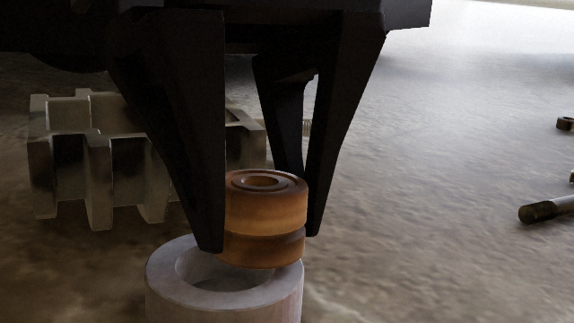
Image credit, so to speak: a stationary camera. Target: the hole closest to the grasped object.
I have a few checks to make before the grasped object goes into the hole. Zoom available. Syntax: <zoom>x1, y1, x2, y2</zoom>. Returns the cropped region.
<zoom>150, 83, 390, 323</zoom>
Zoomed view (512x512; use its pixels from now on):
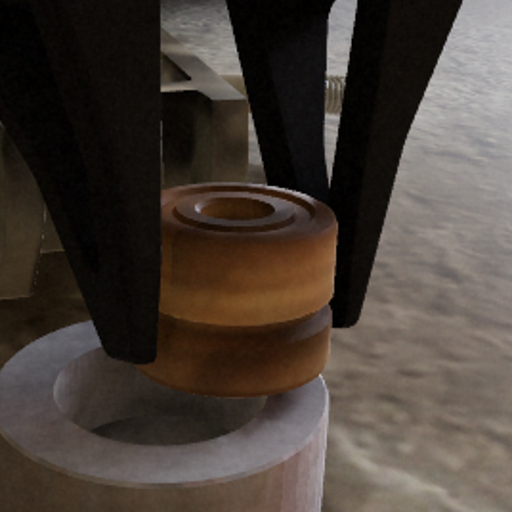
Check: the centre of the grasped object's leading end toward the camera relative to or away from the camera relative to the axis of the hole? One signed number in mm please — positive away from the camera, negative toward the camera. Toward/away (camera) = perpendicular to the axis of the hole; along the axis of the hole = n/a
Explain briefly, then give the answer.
Bottom at (229, 358), hole at (161, 387)
Gap along the axis ≈ 2.7 mm
Pushed straight in, it lands at (228, 372)
Its miss has a component of 16.6 px away from the camera
Scale that way ≈ 3.02 px/mm
Offset = 16.6 / 3.02 = 5.5 mm
Answer: 5.5
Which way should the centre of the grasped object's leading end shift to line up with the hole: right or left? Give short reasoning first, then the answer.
Bottom at (229, 358), hole at (161, 387)
Gap along the axis ≈ 2.7 mm
Pushed straight in, it lands at (228, 372)
Its miss has a component of 66.4 px right
Scale that way ≈ 6.04 px/mm
Offset = 66.4 / 6.04 = 11.0 mm
Answer: Left
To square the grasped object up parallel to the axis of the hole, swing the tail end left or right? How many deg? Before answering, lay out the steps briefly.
Bottom at (229, 358)
20 mm back along its center line: (233, 244)
If it were straight, that would be at (234, 248)
The difference has a component of 0.7 px left
At about 6.14 px/mm, that's 0.7 / 6.14 = 0.1 mm
Its tail end leans asin(0.1 / 20) = 0° that way
Answer: 0 degrees
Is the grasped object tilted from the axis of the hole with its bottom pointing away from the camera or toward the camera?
Toward
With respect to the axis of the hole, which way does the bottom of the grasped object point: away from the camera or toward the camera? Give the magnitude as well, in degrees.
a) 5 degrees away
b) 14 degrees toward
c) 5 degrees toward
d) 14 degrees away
c
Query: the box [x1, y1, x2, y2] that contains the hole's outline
[53, 337, 266, 445]
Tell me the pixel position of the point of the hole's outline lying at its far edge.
(166, 337)
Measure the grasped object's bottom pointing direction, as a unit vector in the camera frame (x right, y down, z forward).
[-0.05, 0.97, 0.26]
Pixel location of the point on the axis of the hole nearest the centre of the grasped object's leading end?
(162, 372)
